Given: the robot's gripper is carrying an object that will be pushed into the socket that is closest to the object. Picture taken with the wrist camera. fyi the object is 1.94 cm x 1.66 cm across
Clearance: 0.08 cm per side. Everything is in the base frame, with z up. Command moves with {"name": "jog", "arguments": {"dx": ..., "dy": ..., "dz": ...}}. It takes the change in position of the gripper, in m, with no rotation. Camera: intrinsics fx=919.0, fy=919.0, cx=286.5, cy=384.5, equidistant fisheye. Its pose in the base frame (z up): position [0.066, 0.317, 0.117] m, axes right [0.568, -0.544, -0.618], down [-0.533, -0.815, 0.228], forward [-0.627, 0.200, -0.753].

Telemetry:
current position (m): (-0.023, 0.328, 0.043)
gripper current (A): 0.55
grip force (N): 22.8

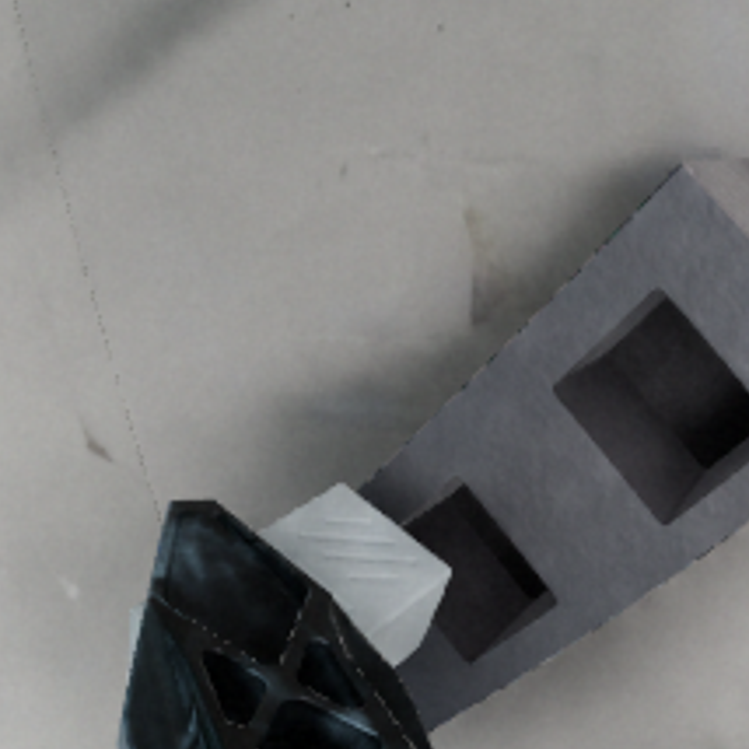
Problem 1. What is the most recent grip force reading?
22.8 N
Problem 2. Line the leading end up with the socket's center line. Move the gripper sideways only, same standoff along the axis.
{"name": "jog", "arguments": {"dx": 0.007, "dy": -0.007, "dz": 0.000}}
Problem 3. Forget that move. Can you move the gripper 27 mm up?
{"name": "jog", "arguments": {"dx": 0.000, "dy": 0.000, "dz": 0.027}}
